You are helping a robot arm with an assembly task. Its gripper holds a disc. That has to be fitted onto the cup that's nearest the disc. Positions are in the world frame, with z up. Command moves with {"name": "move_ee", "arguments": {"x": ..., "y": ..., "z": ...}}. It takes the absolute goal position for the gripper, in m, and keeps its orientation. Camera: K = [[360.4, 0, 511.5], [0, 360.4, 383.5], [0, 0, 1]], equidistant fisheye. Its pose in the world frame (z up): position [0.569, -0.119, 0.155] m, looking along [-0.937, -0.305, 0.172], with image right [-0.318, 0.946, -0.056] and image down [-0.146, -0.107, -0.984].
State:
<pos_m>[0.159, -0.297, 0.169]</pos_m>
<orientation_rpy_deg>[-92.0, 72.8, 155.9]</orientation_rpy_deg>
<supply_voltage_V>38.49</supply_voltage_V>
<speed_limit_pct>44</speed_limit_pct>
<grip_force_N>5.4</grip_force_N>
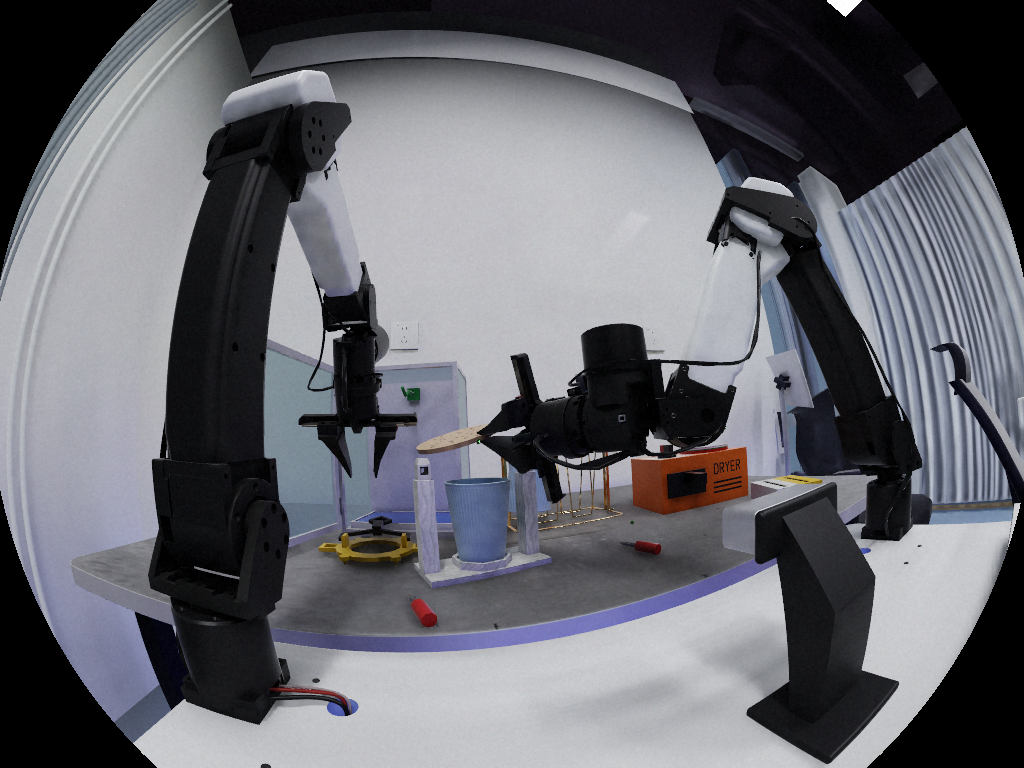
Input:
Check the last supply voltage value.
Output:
38.49 V
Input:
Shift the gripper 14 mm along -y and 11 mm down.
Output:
{"name": "move_ee", "arguments": {"x": 0.159, "y": -0.311, "z": 0.158}}
